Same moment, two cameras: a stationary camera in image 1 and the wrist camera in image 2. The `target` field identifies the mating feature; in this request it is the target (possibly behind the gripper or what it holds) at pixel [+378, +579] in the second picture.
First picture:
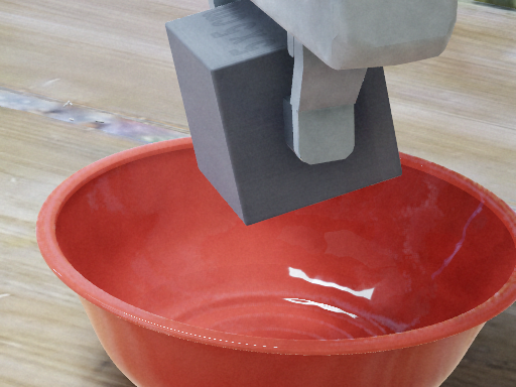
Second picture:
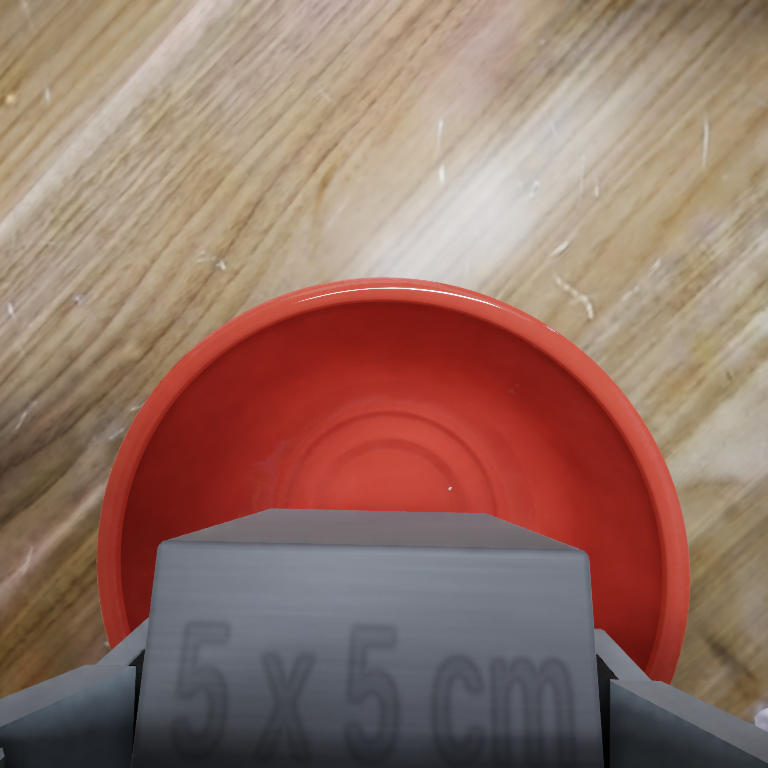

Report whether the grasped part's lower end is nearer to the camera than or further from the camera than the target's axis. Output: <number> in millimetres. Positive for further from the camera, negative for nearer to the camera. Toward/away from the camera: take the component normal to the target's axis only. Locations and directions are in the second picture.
3
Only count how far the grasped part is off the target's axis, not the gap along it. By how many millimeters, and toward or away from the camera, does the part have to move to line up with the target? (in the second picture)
3 mm toward the camera.
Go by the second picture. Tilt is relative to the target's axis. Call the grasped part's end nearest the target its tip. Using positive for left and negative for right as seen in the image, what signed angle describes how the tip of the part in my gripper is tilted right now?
2°
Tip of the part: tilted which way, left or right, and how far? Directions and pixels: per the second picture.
2° to the left
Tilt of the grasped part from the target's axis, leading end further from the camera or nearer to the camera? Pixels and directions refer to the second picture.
further
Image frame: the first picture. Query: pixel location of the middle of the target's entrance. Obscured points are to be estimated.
(286, 225)
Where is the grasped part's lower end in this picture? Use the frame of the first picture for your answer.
(297, 172)
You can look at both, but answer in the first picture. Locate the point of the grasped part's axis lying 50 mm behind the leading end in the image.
(268, 30)
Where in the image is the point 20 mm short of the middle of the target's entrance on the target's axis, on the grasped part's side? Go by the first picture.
(290, 169)
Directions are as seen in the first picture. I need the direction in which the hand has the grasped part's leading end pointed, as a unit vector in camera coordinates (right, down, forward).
[0.20, 0.89, 0.42]
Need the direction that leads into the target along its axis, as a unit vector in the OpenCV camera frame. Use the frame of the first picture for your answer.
[-0.05, 0.91, 0.41]
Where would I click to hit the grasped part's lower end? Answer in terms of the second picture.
(375, 630)
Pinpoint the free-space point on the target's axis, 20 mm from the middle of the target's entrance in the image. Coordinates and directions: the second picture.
(371, 621)
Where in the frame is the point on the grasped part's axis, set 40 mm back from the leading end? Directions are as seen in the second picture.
(370, 731)
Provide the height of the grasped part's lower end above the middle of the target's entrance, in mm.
18 mm
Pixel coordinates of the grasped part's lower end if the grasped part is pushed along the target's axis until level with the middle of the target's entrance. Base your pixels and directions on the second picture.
(381, 589)
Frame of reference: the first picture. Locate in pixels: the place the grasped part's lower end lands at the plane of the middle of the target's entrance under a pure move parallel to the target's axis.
(294, 223)
